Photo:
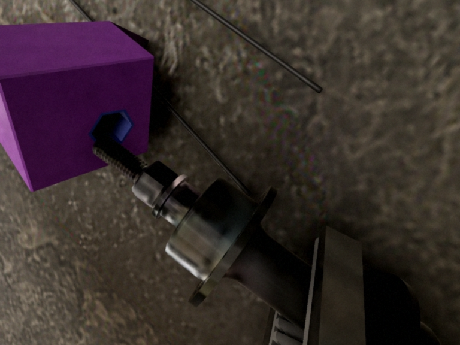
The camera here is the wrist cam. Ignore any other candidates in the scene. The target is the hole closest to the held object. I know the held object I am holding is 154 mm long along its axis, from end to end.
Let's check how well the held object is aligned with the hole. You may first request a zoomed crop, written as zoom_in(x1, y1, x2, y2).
zoom_in(0, 50, 260, 310)
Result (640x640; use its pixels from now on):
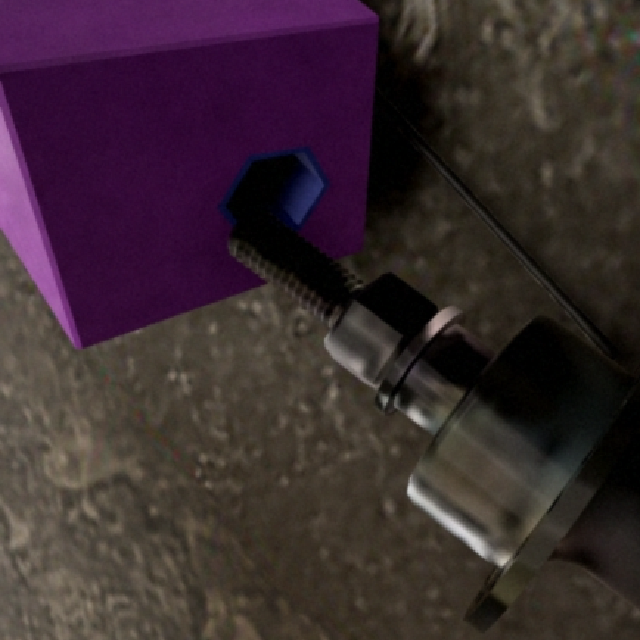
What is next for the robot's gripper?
Swing the held object's tail end 11.1° to the left and 17.3° toward the viewer, pivoting on its leading end. Move the held object 6.3 mm to the right and 5.1 mm away from the viewer. Then push it straight in.
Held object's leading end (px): [245, 229]
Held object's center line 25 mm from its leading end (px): [394, 340]
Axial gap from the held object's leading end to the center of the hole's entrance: 6.6 mm
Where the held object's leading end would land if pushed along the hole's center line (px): [221, 201]
